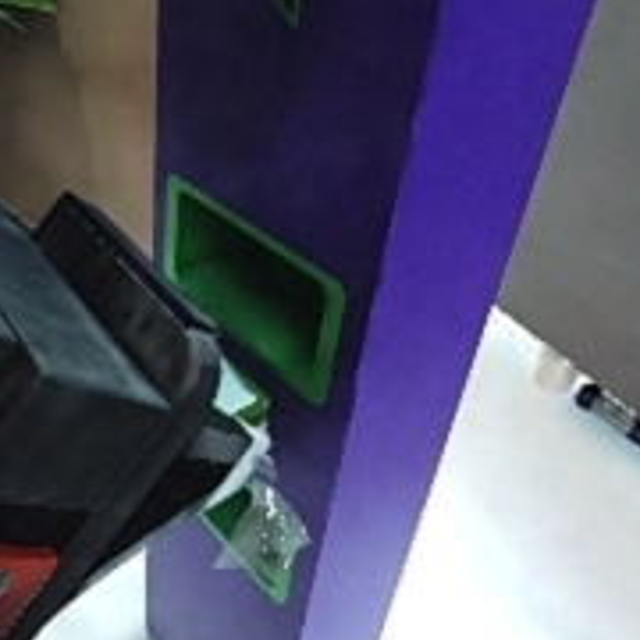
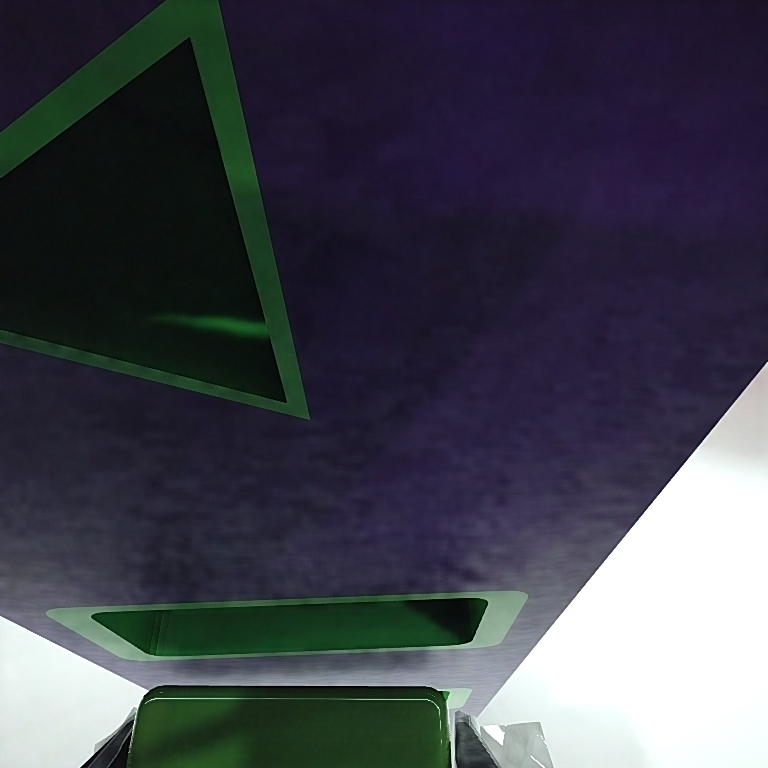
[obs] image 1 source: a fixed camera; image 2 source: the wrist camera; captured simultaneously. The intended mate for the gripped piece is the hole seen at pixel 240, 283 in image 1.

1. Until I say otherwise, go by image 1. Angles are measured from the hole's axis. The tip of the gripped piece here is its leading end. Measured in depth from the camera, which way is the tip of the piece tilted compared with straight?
Toward the camera
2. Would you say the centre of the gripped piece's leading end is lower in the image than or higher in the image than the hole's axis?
lower
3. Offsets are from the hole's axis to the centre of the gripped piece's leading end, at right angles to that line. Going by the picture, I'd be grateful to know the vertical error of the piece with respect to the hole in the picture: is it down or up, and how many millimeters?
Down, 14.9 mm
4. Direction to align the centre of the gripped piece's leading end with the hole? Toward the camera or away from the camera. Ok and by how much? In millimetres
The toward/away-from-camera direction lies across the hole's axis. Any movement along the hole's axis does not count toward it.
toward, 18.3 mm
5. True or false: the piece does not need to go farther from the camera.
True
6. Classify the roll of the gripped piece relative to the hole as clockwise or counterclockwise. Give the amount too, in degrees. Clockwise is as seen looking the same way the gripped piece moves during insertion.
clockwise, 3°
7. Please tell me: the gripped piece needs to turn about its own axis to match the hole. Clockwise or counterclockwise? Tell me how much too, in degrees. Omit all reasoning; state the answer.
counterclockwise, 3°
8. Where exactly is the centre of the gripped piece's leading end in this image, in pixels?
[209, 372]
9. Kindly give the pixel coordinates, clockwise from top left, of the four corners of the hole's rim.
[178, 187], [328, 287], [309, 391], [174, 281]
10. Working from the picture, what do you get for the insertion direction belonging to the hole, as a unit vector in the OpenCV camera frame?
[0.74, -0.28, 0.61]
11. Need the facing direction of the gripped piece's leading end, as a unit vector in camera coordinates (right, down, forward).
[0.77, -0.28, 0.58]
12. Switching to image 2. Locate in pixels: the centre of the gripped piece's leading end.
[300, 693]
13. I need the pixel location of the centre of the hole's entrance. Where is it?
[301, 630]
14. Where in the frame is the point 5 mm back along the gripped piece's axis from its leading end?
[297, 730]
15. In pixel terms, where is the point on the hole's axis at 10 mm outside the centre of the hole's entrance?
[297, 718]
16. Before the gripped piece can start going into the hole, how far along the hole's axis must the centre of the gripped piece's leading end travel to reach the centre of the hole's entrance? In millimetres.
3.8 mm
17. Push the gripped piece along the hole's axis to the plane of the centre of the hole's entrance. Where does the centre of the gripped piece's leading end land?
[301, 667]
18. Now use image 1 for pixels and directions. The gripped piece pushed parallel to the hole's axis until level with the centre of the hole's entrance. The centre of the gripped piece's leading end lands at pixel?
[223, 366]
